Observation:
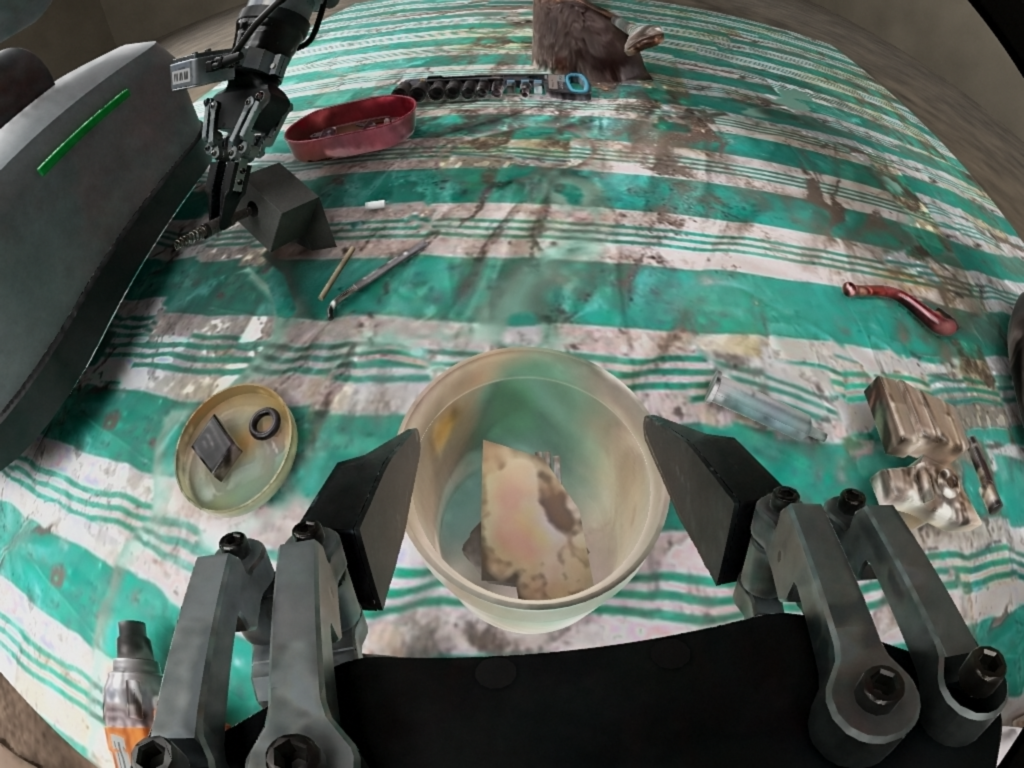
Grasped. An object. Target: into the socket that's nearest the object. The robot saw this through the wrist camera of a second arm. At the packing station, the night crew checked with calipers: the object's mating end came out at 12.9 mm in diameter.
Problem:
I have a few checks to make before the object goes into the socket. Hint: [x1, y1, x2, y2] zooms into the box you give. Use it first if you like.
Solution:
[190, 160, 290, 260]
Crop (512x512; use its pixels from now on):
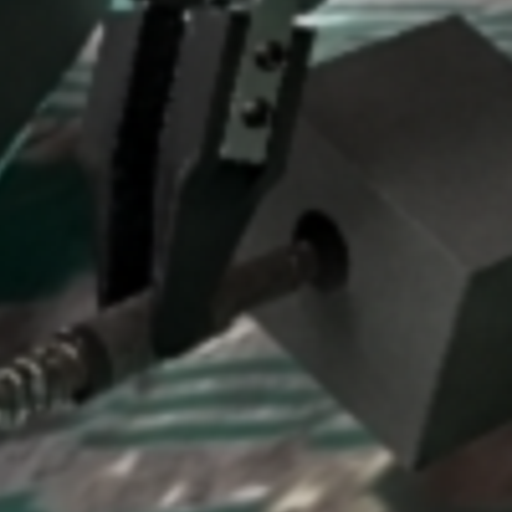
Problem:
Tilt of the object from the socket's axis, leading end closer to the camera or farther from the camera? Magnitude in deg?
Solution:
farther, 2°
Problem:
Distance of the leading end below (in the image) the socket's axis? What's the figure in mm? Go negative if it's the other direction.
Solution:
0.1
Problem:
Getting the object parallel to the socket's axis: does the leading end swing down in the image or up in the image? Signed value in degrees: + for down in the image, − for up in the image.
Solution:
-1
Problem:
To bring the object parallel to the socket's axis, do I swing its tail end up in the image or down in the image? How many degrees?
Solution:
down, 1°
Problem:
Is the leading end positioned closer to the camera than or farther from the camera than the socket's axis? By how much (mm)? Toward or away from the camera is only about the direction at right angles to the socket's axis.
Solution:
farther, 0.4 mm
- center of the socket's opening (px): (321, 252)
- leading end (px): (307, 259)
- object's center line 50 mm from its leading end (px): (96, 355)
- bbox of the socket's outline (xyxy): [293, 209, 350, 295]
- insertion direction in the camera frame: [0.38, -0.56, 0.73]
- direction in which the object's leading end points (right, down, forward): [0.36, -0.55, 0.75]
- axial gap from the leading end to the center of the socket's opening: 3.3 mm
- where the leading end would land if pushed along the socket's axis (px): (320, 253)
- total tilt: 2°
